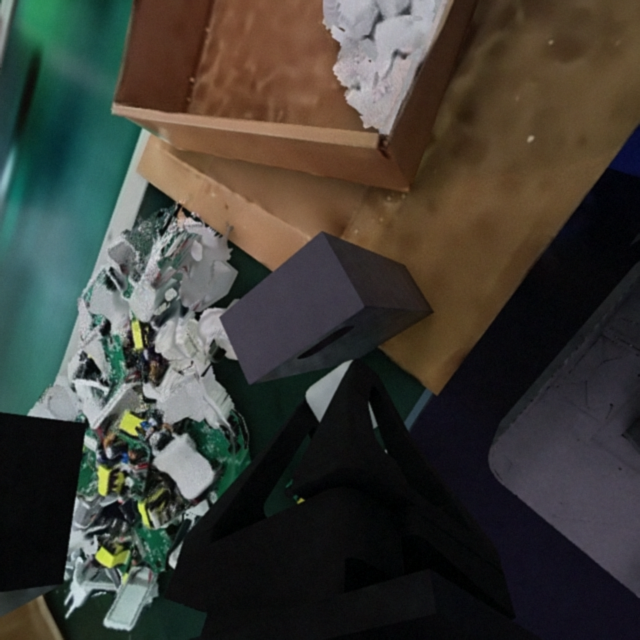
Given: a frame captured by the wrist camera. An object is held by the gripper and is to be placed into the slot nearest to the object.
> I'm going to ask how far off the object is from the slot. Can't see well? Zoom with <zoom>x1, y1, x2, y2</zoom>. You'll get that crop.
<zoom>240, 270, 390, 420</zoom>
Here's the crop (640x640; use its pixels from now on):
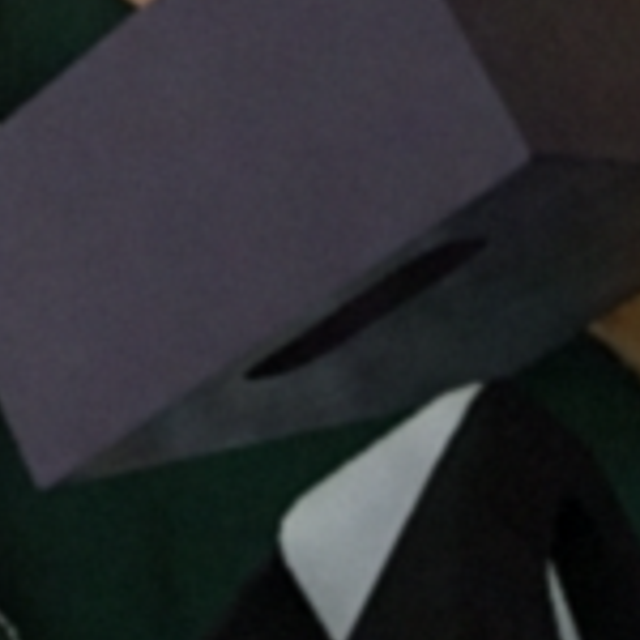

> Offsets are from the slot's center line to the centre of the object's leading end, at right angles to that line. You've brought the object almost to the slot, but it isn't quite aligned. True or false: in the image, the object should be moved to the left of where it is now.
False

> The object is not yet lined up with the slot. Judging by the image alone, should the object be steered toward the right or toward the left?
Toward the right
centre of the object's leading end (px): (379, 444)
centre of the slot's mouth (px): (364, 311)
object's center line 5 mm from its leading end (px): (404, 484)
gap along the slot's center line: 13.7 mm
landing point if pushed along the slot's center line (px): (322, 331)
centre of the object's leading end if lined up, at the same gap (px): (422, 422)
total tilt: 5°
